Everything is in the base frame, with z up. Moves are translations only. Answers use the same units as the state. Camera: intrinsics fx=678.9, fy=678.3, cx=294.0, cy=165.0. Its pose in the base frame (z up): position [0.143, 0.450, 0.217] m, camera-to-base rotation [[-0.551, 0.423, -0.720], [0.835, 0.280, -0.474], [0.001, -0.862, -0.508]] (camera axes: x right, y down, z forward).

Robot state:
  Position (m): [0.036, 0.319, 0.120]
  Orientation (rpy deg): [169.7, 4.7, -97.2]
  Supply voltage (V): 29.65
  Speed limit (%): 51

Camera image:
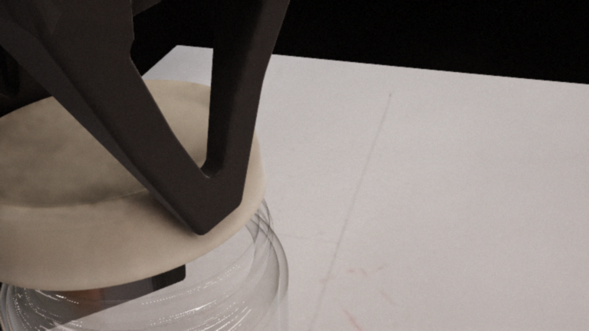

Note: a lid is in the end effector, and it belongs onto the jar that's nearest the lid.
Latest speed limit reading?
51%

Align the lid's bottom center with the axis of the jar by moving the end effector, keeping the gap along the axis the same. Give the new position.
[0.035, 0.326, 0.120]

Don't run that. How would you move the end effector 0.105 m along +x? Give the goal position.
[0.141, 0.319, 0.120]
